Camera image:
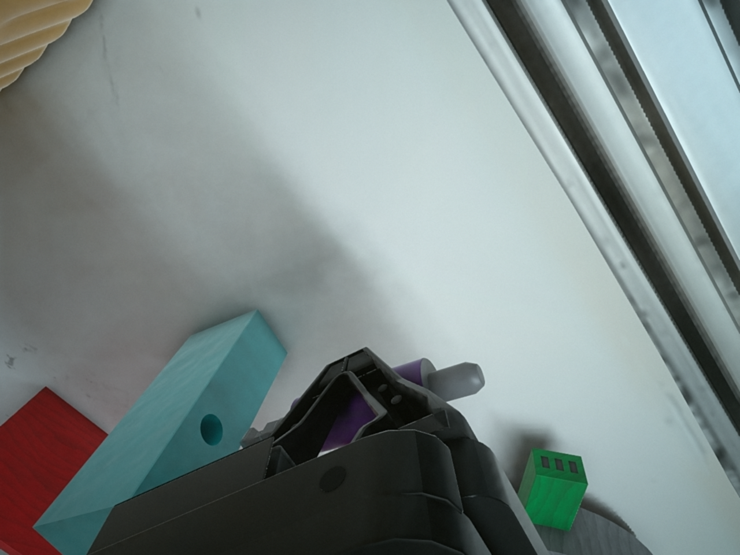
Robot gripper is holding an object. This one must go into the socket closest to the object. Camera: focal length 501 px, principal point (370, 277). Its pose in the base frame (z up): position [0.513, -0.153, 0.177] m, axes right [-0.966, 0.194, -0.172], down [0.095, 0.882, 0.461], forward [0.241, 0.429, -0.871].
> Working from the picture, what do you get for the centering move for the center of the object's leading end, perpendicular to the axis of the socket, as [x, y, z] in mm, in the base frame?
[1.8, -6.1, -3.6]

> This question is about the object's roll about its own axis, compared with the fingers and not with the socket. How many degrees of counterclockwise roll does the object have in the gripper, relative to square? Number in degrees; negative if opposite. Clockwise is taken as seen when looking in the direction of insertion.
-6

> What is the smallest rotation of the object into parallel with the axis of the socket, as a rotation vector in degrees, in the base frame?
[0, 0, 0]

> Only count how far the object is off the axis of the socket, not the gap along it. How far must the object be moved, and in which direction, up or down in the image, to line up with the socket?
7 mm up

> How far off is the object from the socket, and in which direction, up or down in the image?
7 mm down
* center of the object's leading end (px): (243, 443)
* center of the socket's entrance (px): (211, 429)
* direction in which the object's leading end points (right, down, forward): [-0.87, 0.34, 0.35]
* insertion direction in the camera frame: [-0.87, 0.34, 0.35]
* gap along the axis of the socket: 11 mm
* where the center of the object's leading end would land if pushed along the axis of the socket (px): (217, 450)
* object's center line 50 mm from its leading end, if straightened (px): (375, 405)
